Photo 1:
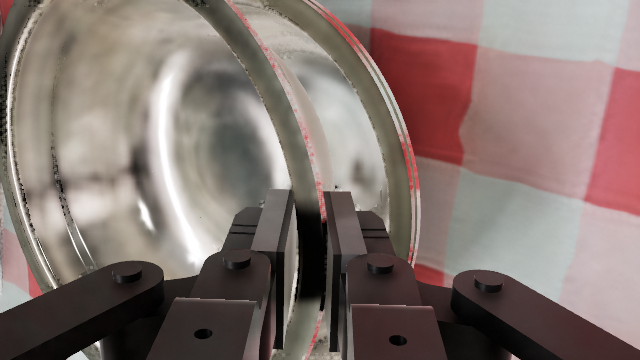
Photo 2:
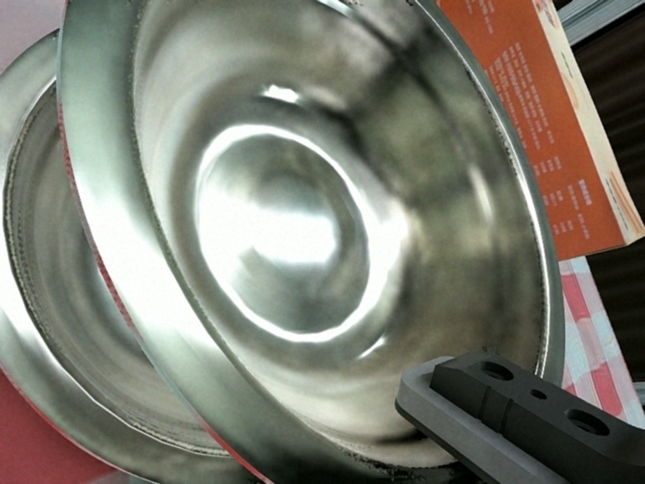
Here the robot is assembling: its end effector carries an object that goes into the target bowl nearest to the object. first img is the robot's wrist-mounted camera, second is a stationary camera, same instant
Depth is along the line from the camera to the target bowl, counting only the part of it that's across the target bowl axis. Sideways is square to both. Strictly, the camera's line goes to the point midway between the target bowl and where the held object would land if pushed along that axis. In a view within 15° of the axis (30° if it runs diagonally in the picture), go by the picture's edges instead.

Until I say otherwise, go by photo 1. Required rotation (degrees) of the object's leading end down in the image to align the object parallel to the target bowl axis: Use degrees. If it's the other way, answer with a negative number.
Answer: 0

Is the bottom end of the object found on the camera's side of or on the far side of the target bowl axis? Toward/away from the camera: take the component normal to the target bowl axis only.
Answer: camera's side

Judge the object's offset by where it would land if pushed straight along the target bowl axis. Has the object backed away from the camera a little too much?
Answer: No

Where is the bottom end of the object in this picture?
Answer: (236,162)

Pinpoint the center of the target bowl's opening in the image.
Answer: (236,182)

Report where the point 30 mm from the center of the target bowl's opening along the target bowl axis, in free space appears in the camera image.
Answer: (166,208)

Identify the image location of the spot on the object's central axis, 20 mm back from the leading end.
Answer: (190,177)

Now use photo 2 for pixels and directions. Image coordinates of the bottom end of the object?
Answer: (298,229)

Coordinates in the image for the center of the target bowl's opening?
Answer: (269,224)

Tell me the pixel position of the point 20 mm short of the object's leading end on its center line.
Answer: (344,205)

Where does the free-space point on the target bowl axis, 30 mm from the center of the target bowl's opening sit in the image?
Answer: (338,182)

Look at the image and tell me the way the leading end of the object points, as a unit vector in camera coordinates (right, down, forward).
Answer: [-0.63, 0.29, 0.72]

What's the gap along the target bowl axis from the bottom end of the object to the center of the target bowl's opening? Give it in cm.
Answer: 0.22 cm

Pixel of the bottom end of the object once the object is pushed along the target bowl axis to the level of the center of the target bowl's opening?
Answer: (293,231)

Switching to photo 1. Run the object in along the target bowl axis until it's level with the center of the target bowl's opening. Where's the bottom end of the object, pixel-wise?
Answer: (241,160)
